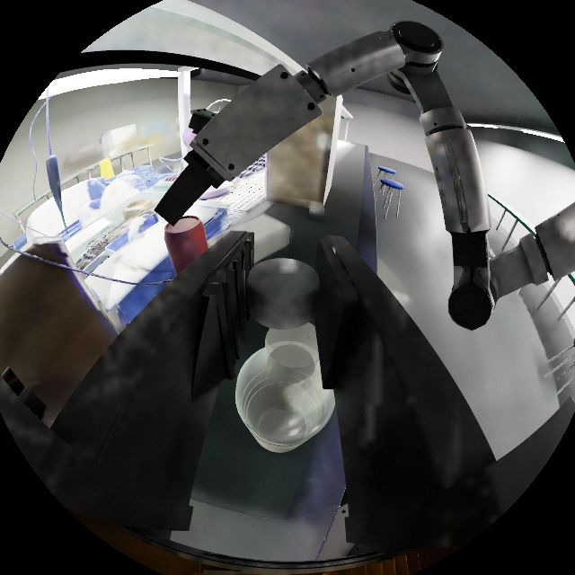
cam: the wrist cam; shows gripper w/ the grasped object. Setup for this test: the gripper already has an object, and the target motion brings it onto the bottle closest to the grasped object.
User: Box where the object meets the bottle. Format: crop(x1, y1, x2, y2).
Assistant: crop(190, 250, 350, 410)
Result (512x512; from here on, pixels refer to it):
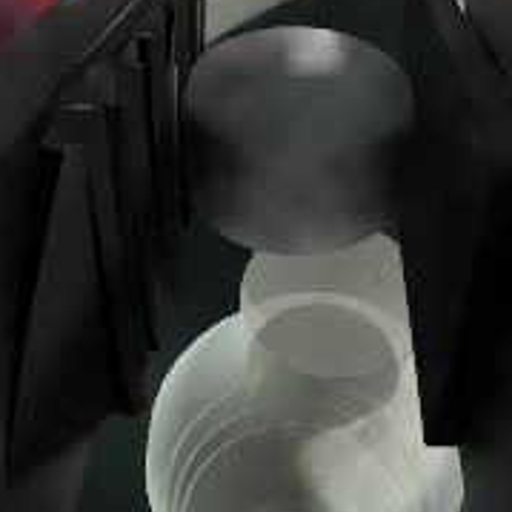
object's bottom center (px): [294, 182]
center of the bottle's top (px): [334, 293]
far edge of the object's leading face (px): [304, 118]
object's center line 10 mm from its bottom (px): [297, 111]
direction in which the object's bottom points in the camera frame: [-0.05, 0.80, 0.60]
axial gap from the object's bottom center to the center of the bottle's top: 8.6 mm
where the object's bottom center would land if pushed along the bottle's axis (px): [292, 226]
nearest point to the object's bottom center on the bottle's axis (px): [341, 251]

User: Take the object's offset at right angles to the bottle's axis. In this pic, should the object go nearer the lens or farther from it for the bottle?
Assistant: Nearer

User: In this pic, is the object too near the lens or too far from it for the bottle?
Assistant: Too far

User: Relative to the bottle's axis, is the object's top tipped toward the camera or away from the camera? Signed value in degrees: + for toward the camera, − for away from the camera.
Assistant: -7

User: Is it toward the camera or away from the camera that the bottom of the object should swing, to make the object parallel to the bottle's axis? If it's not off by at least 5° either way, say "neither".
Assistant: away

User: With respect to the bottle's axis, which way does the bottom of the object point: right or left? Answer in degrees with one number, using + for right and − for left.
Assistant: 1

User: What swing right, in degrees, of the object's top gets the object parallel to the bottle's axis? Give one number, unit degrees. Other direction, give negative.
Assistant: 1
